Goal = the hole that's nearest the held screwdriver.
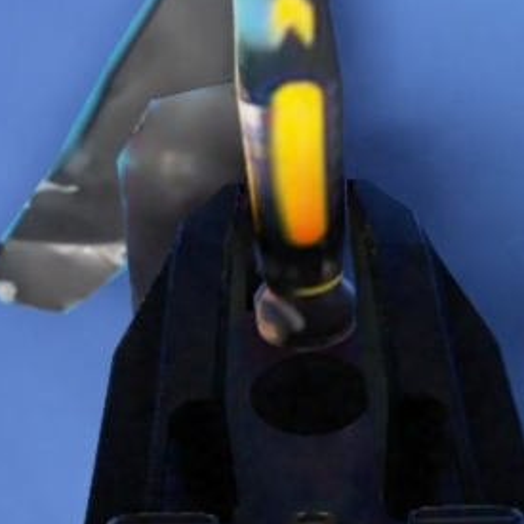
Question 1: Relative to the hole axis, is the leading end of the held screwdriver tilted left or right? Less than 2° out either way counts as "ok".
ok
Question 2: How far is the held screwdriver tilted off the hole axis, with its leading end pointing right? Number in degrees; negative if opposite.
+1
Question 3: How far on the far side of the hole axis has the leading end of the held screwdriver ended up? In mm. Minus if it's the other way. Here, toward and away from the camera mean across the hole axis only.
+11
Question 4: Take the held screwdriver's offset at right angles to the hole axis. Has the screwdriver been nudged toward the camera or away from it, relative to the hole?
Away from it
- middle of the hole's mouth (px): (310, 392)
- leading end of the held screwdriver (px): (306, 322)
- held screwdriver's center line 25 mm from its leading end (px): (298, 224)
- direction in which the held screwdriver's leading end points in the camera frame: [0.10, 0.81, 0.59]
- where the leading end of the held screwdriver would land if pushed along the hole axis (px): (307, 346)
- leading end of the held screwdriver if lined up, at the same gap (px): (309, 368)
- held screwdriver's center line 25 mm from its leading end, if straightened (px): (300, 224)
